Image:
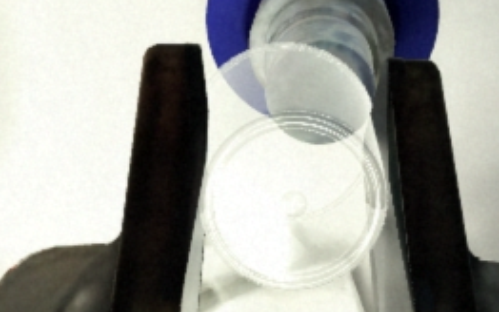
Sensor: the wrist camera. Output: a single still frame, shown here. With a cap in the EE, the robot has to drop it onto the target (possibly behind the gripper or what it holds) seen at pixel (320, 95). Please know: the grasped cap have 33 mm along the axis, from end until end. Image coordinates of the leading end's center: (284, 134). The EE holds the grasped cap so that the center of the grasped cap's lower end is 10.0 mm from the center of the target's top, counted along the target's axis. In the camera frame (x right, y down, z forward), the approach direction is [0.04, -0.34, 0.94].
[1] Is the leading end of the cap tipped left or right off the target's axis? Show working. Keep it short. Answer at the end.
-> Leading end at (284, 134)
30 mm back along its center line: (292, 196)
If it were straight, that would be at (273, 225)
The difference has a component of 17.6 px right
At about 8.81 px/mm, that's 17.6 / 8.81 = 2.0 mm
Its tail end leans asin(2.0 / 30) = 4° that way, so its leading end points left
Final answer: Left

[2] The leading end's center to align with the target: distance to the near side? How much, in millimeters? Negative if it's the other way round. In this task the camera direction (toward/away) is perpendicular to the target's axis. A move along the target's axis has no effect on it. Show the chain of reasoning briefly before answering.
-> Leading end at (284, 134), target at (320, 95)
Gap along the axis ≈ 10.0 mm
Pushed straight on, it lands at (286, 112)
Its miss has a component of 18.6 px to the far side
Scale that way ≈ 5.97 px/mm
Offset = 18.6 / 5.97 = 3.1 mm
Final answer: 3.1

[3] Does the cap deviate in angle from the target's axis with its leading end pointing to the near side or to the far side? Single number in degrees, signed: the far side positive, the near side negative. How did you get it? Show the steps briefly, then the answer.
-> If it were straight, the cap would be seen about 21° from end-on
It's seen about 14° from end-on
Its tail end leans 21 - 14 = 7° to the near side, so its leading end points to the far side
Final answer: 7

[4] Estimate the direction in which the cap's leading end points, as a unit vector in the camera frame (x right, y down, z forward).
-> [-0.03, -0.23, 0.97]
